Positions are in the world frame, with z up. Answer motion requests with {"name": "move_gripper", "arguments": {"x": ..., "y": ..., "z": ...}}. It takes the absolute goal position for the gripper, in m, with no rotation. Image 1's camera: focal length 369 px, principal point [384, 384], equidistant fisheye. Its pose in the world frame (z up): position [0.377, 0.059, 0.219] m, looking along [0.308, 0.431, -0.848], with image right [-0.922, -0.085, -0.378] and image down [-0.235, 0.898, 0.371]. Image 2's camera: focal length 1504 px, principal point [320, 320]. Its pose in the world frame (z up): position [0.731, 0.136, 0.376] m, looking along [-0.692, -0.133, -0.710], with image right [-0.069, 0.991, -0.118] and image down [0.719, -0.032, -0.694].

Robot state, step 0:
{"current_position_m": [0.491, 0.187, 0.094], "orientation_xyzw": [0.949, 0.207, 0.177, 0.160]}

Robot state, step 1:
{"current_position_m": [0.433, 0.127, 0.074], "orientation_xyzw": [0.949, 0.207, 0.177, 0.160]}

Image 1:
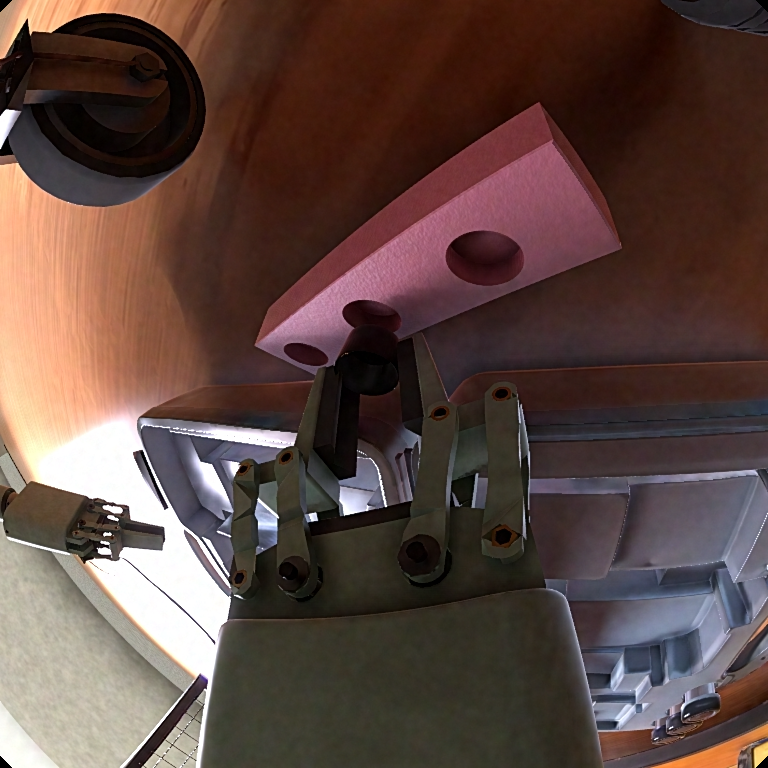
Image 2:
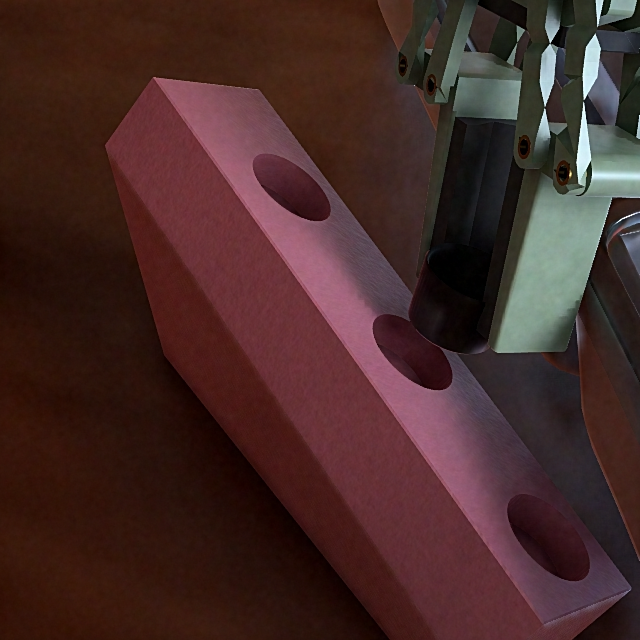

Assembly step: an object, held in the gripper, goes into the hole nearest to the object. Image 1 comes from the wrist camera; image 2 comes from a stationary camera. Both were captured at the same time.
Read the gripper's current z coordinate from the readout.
0.074 m
